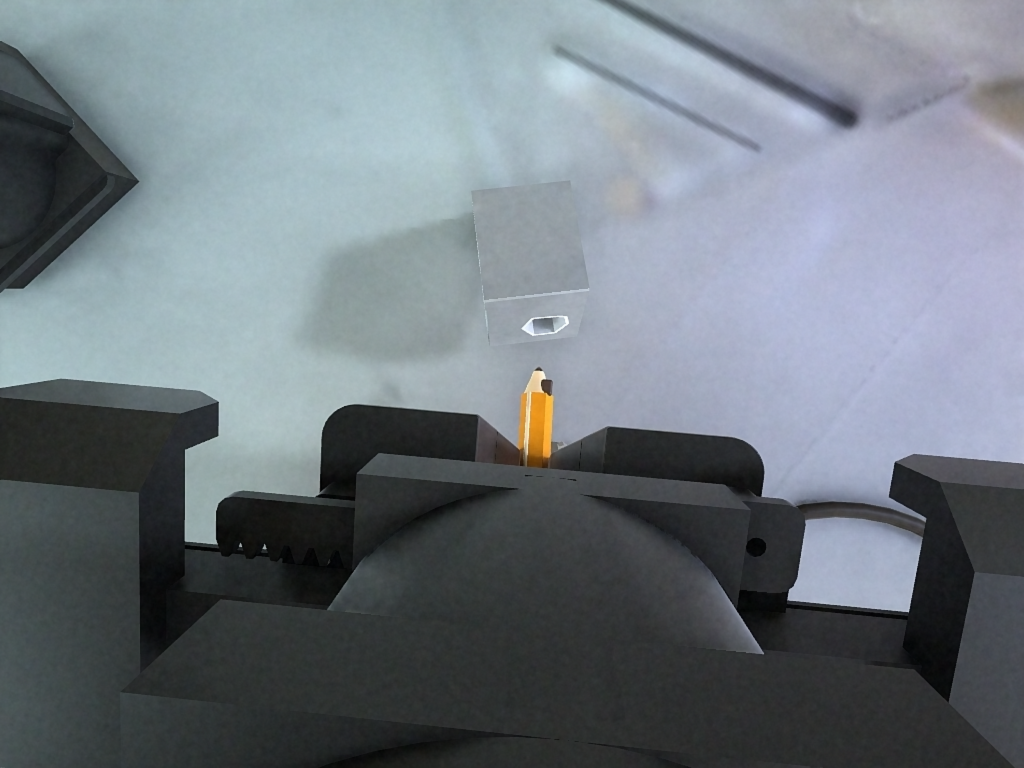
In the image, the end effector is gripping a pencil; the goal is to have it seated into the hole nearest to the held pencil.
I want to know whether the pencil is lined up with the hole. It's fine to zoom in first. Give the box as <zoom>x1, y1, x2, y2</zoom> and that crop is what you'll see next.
<zoom>400, 300, 610, 510</zoom>
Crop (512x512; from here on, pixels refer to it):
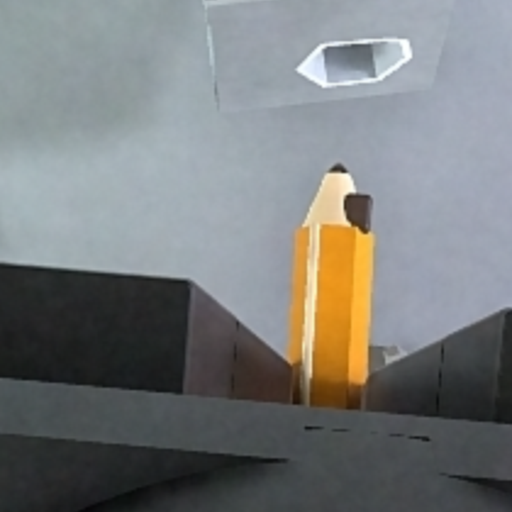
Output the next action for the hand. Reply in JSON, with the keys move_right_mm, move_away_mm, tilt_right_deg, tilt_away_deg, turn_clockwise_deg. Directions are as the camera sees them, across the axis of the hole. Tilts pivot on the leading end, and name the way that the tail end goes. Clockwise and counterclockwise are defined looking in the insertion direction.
{"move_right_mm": 3.8, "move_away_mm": -4.5, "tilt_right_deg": 11, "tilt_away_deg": -4, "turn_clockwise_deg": 0}
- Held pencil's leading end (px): (339, 156)
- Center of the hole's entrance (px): (355, 61)
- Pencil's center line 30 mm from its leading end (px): (326, 387)
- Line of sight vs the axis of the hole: 67 degrees
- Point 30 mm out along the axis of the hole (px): (388, 284)
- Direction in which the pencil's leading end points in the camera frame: [0.07, -0.97, 0.22]
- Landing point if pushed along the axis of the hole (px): (328, 79)
